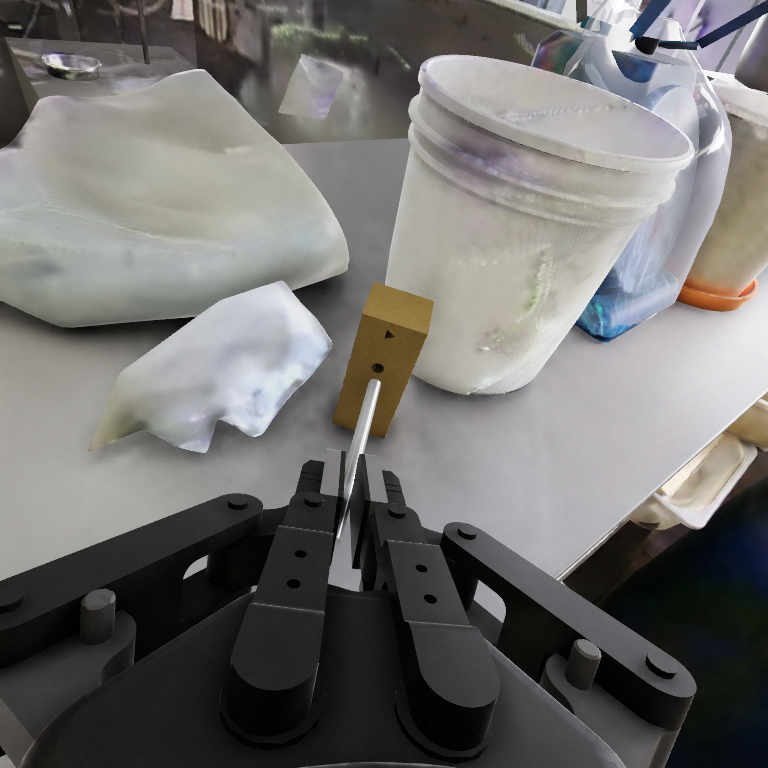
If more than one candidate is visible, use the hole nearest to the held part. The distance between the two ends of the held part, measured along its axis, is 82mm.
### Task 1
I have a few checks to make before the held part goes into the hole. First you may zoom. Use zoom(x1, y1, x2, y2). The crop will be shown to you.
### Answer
zoom(340, 310, 470, 440)
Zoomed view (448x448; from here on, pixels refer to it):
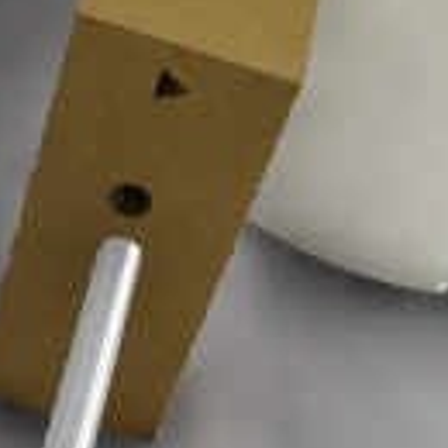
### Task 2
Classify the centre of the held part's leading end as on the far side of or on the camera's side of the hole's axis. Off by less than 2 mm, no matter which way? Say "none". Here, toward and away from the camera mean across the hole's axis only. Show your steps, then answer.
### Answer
Leading end at (120, 253), hole at (129, 200)
Gap along the axis ≈ 15.8 mm
Pushed straight in, it lands at (140, 179)
Its miss has a component of 23.8 px towards the camera
Scale that way ≈ 5.2 px/mm
Offset = 23.8 / 5.2 = 4.6 mm
=> camera's side
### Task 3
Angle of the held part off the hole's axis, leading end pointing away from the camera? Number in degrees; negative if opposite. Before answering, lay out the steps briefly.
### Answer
If it were straight, the held part would be seen about 44° from end-on
It's seen about 42° from end-on
Its rear end leans 44 - 42 = 2° towards the camera, so its leading end points away from the camera
=> 2
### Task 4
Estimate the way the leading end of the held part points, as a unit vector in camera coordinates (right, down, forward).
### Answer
[0.16, -0.65, 0.74]
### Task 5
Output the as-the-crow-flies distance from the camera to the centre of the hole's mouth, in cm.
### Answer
23.6 cm
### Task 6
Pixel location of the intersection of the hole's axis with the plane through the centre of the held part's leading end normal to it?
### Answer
(109, 274)
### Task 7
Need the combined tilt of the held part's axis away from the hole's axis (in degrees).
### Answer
2
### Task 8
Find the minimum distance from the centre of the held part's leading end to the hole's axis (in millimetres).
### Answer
4.6
